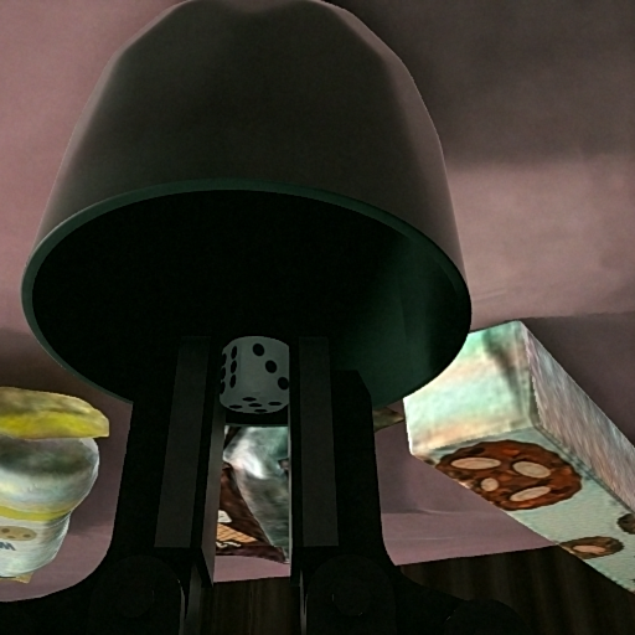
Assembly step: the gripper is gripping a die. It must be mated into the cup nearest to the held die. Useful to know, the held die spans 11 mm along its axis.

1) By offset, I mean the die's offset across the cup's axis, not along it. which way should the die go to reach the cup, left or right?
left

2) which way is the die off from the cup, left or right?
right
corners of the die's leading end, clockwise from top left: (216, 350), (243, 330), (298, 343), (268, 361)
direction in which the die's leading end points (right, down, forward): [-0.01, -0.92, 0.40]
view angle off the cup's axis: 58°
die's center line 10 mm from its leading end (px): (255, 401)

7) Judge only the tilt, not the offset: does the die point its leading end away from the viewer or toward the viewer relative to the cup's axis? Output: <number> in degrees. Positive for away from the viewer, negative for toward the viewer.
-10

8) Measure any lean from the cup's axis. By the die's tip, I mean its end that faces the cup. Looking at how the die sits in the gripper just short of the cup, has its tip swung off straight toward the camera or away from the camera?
Its tip has swung 10° toward the camera.
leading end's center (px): (256, 346)

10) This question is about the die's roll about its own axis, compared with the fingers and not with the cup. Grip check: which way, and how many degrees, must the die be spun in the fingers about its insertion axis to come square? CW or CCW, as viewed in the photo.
CCW 30°
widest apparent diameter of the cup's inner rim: 427 px
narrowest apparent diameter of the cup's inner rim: 233 px
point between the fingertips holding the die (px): (255, 396)
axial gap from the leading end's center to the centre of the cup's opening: 1.8 mm
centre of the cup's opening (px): (250, 335)

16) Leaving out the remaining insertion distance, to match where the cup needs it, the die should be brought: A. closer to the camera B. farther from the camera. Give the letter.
A

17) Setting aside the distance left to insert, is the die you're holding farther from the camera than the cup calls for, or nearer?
Farther
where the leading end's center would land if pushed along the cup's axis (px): (257, 338)
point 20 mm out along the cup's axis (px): (244, 439)
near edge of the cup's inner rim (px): (258, 190)

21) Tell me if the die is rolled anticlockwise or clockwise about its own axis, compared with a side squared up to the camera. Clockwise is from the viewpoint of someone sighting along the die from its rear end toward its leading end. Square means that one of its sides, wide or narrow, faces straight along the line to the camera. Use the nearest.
clockwise
